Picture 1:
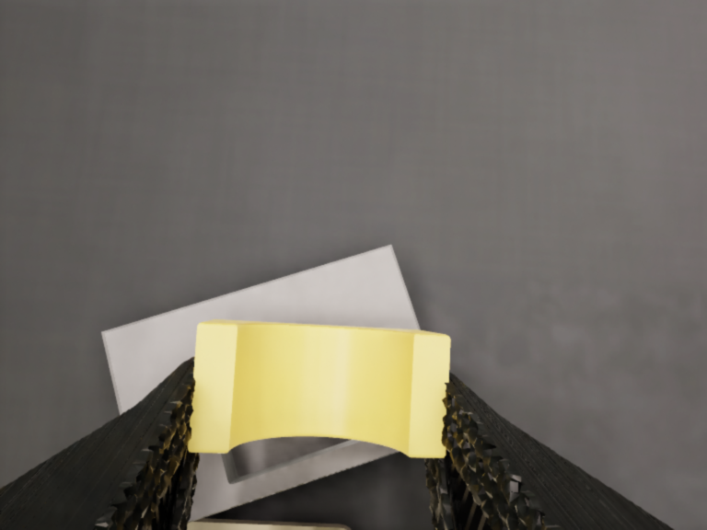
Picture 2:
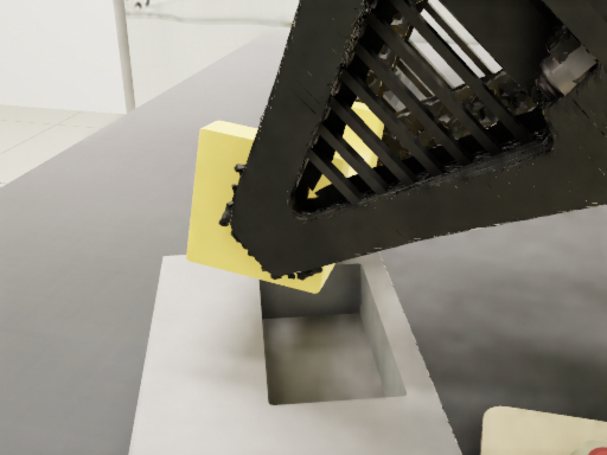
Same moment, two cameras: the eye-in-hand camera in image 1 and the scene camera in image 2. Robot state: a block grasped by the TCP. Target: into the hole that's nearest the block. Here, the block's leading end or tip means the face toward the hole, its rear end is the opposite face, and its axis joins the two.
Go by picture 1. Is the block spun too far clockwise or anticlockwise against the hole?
clockwise

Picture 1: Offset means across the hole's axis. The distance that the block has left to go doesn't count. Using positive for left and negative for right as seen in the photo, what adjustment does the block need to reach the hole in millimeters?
+2.8 mm

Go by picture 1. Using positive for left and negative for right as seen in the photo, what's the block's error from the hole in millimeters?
-2.8 mm

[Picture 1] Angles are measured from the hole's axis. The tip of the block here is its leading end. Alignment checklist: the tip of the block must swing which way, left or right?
right

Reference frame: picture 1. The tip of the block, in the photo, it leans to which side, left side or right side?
left

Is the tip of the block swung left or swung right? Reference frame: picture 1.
It's swung left.

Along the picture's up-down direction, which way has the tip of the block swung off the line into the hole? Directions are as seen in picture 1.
Upward

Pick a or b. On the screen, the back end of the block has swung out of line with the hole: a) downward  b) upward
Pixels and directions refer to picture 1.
a

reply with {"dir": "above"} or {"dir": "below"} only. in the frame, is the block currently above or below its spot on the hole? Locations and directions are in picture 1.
{"dir": "above"}

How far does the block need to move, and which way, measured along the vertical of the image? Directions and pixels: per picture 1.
8.6 mm toward the bottom

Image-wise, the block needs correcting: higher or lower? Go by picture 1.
Lower
